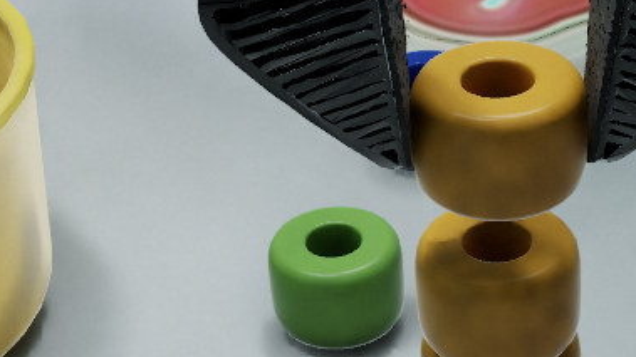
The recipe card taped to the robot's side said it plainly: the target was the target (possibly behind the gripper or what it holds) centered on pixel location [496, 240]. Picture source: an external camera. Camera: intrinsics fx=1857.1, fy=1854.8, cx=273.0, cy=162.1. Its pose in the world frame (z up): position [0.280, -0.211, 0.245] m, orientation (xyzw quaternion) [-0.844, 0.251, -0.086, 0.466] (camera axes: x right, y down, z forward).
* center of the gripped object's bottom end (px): (499, 178)
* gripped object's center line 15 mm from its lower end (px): (498, 100)
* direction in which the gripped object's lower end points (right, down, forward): [0.08, 0.83, 0.55]

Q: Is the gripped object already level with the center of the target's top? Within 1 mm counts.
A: no
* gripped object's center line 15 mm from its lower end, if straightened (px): (497, 100)
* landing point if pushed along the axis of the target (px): (501, 248)

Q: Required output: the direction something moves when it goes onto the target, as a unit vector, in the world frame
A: [0.00, 0.00, -1.00]

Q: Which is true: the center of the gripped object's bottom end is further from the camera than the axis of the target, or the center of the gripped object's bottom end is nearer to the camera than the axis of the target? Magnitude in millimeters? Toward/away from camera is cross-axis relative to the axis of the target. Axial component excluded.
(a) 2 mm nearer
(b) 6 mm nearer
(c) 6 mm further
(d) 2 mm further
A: a

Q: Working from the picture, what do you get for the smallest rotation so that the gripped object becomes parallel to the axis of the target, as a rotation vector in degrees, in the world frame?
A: [0, -1, 0]
